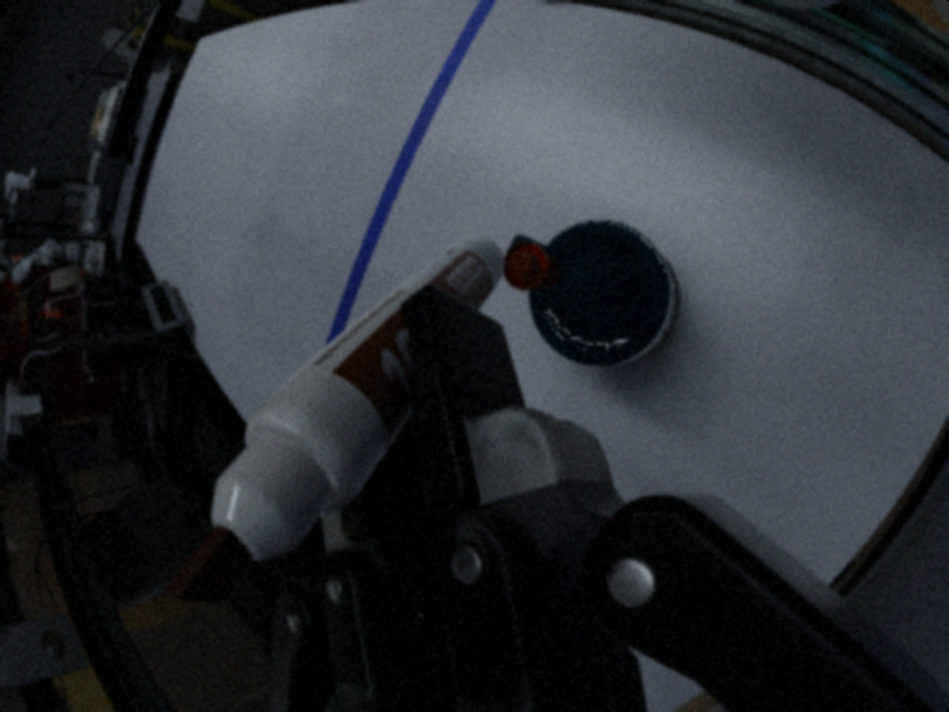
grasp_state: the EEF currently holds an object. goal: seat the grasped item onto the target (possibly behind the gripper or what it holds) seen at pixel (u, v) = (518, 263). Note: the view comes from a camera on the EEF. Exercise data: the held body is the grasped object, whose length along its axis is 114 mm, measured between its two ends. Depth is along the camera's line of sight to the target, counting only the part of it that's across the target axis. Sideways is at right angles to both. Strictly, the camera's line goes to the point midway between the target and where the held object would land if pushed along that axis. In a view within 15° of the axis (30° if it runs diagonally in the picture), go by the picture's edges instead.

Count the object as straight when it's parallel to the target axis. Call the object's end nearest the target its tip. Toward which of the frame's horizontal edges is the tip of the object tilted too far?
Toward the top edge

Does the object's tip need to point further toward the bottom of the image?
Yes

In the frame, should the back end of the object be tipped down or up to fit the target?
up

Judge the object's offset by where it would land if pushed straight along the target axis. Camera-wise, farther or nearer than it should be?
Farther

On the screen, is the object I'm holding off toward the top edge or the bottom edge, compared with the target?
bottom

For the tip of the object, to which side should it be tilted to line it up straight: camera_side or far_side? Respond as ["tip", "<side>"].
["tip", "camera_side"]

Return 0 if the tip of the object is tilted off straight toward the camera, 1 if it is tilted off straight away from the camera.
1
